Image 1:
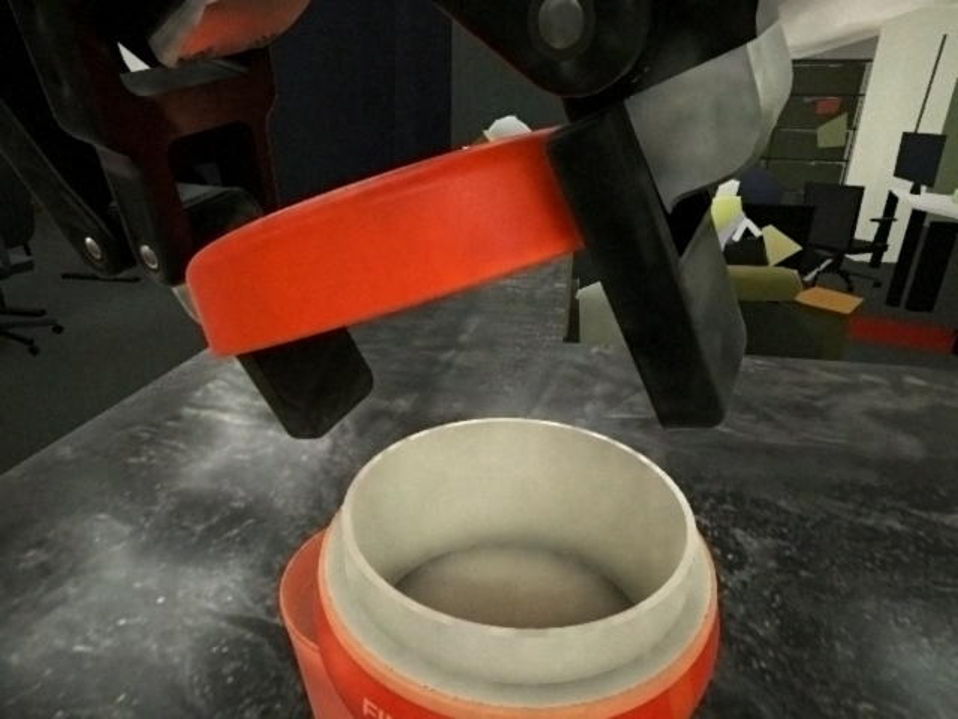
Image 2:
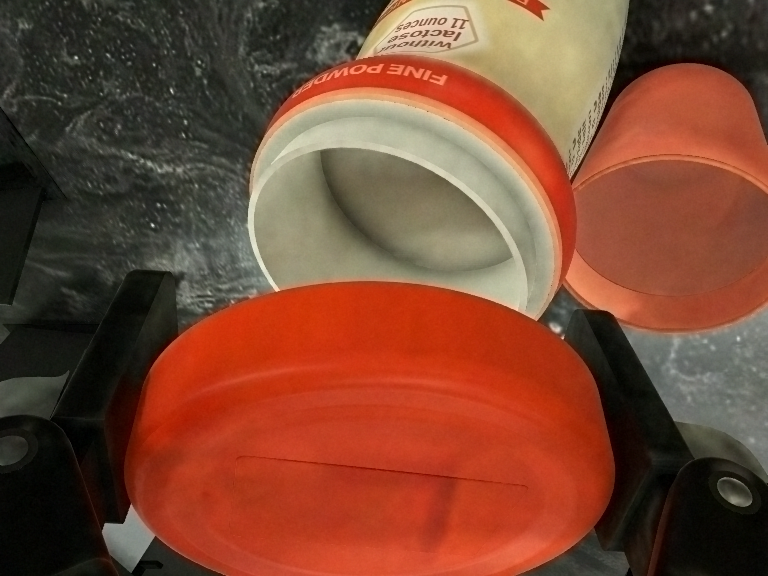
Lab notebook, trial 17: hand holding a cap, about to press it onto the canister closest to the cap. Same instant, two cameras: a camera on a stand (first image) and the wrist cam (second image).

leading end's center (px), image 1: [442, 280]
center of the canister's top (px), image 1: [516, 497]
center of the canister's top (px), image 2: [379, 271]
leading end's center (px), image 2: [370, 437]
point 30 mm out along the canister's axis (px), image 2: [321, 375]
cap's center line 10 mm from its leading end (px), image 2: [370, 493]
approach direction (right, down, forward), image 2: [0.36, -0.67, 0.66]
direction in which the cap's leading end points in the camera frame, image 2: [-0.01, -0.71, 0.70]
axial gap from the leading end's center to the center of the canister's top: 40 mm
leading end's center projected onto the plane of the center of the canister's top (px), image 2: [442, 278]
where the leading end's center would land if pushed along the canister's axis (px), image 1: [444, 483]
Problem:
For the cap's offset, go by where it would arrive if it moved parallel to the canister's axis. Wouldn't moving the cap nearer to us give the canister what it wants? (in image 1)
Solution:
Yes
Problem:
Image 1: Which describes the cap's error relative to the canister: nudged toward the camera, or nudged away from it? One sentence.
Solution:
It's nudged away from the camera.
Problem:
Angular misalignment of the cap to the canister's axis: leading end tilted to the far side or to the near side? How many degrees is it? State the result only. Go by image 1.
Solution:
near side, 10 deg
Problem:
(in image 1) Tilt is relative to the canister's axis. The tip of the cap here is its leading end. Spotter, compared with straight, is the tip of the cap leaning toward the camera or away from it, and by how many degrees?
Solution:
Toward the camera, 10°
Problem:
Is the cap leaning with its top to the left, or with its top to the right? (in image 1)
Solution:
Top to the left
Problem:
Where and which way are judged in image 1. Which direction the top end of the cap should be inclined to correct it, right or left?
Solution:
It should be inclined to the right.
